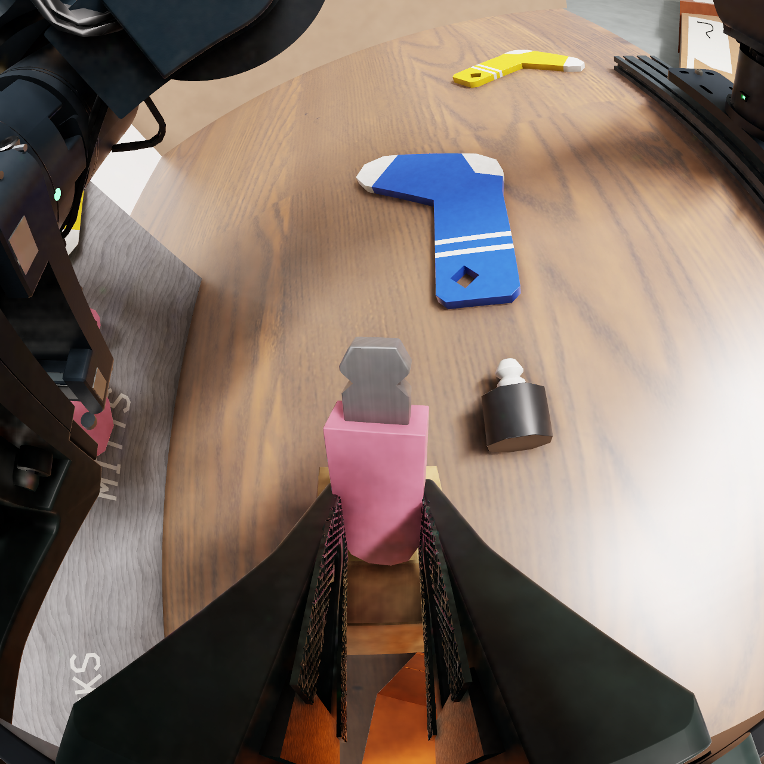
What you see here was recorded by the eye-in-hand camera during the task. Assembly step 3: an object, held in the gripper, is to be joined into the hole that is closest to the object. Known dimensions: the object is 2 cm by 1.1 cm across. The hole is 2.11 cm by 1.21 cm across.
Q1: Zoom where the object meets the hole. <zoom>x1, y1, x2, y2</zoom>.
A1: <zoom>200, 300, 590, 690</zoom>
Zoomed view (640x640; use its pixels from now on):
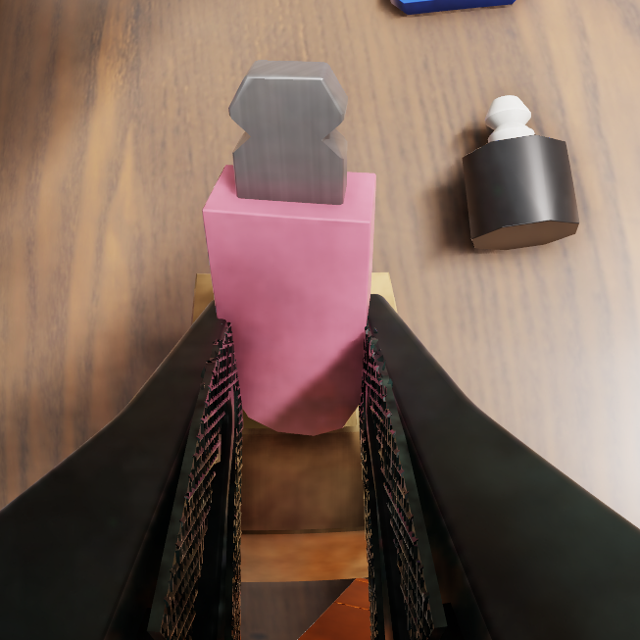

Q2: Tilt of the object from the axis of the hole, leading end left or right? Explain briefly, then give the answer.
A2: Leading end at (301, 408)
50 mm back along its center line: (290, 139)
If it were straight, that would be at (317, 163)
The difference has a component of 29.2 px left
At about 8.86 px/mm, that's 29.2 / 8.86 = 3.3 mm
Its back end leans asin(3.3 / 50) = 4° that way, so its leading end points right
Answer: Right

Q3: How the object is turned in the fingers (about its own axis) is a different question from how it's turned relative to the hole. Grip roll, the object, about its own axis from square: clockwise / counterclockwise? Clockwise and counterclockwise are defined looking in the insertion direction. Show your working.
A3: Across its leading end, its midline runs from (269, 404) to (332, 411)
Square in the fingers, that would run from (269, 409) to (332, 407)
So it's rolled about 10° clockwise
Answer: Clockwise

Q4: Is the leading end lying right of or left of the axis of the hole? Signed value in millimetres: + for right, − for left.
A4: 0.9

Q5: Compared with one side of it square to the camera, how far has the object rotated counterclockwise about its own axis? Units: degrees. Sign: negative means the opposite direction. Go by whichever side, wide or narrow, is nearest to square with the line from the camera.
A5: -11

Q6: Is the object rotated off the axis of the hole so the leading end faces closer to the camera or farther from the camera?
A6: Closer

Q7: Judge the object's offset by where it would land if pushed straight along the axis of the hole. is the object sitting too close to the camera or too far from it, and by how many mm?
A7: too close to the camera, 7.0 mm

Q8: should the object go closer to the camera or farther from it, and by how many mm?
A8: farther from the camera, 7.0 mm

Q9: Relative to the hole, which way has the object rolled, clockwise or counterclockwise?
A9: Clockwise

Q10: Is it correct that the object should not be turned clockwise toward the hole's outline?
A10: Yes
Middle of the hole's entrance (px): (296, 399)
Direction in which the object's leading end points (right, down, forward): [0.03, 0.89, 0.46]
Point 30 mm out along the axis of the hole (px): (302, 291)
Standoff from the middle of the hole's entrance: 8.5 mm
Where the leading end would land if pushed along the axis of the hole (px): (299, 432)
